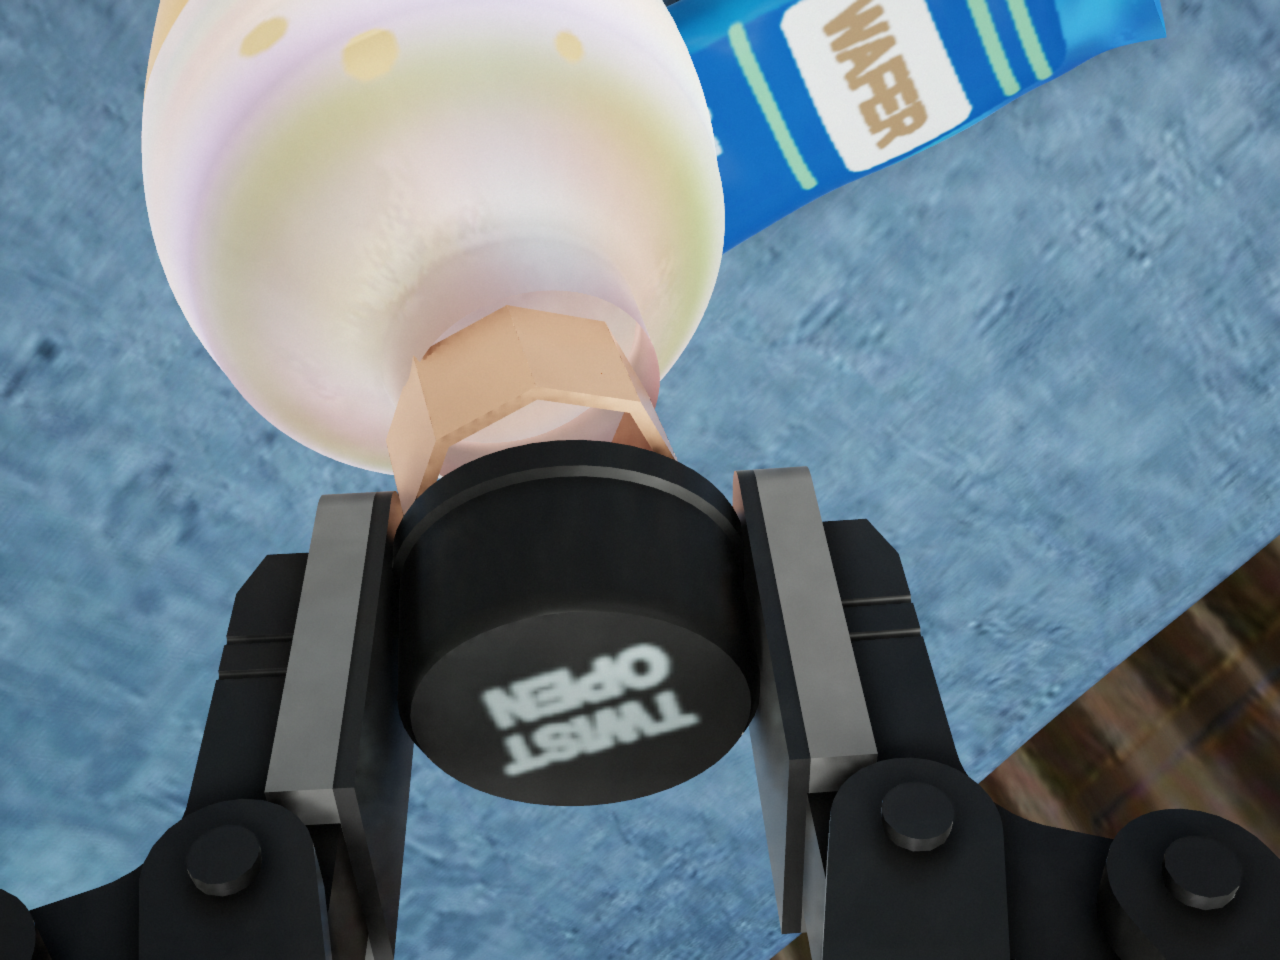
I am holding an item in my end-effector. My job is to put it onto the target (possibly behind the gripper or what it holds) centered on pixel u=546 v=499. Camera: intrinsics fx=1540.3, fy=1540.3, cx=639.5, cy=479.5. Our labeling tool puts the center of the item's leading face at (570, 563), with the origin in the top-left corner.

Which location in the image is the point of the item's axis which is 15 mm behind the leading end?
(575, 696)
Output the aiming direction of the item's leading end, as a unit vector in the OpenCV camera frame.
[-0.06, -0.73, 0.68]
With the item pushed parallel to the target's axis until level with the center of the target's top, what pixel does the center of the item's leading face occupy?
(548, 499)
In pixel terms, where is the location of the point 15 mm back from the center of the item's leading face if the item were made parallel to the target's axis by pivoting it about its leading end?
(609, 680)
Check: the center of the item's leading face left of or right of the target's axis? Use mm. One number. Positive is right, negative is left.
0
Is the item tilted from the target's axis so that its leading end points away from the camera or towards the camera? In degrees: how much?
towards, 4°
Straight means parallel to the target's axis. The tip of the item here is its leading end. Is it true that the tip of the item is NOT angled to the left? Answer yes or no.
yes
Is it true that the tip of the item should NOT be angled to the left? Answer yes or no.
no
